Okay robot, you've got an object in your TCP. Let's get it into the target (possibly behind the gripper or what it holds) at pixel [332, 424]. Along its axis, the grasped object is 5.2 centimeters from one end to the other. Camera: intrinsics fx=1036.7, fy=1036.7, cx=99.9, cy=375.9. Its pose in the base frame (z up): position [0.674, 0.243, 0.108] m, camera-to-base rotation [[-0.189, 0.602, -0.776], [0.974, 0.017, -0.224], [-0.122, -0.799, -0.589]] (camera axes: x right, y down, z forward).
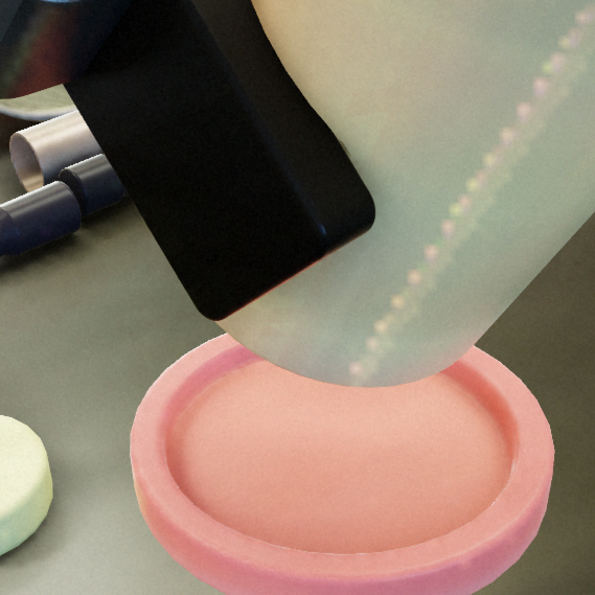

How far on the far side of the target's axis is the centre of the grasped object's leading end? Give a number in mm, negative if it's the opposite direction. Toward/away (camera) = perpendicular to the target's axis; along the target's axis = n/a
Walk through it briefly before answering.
Lower end at (332, 258), target at (332, 424)
Gap along the axis ≈ 25.4 mm
Pushed straight in, it lands at (330, 424)
Its miss has a component of 0.6 px farther from the camera
Scale that way ≈ 4.83 px/mm
Offset = 0.6 / 4.83 = 0.1 mm
=> 0.1
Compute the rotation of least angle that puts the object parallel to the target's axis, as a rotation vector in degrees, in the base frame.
[17, -16, 0]
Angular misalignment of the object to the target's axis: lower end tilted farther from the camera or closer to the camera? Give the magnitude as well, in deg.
16° farther
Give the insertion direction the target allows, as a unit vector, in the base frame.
[0.00, 0.00, -1.00]
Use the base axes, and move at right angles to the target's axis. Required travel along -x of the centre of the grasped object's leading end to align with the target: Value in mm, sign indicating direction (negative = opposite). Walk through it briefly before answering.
Move right ≈ 0.3 mm, along [-0.01, 1.00, 0.00]
Move farther from the camera ≈ -0.1 mm, along [-1.00, -0.01, 0.00]
x: 0.3 × -0.01 + -0.1 × -1.0 = 0.1 mm
=> -0.1
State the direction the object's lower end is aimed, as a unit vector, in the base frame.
[-0.27, -0.30, -0.92]
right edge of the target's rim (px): (517, 428)
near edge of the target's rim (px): (331, 552)
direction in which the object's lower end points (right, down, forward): [-0.13, 0.57, 0.82]
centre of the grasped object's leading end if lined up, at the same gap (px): (335, 258)
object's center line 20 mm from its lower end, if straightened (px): (334, 95)
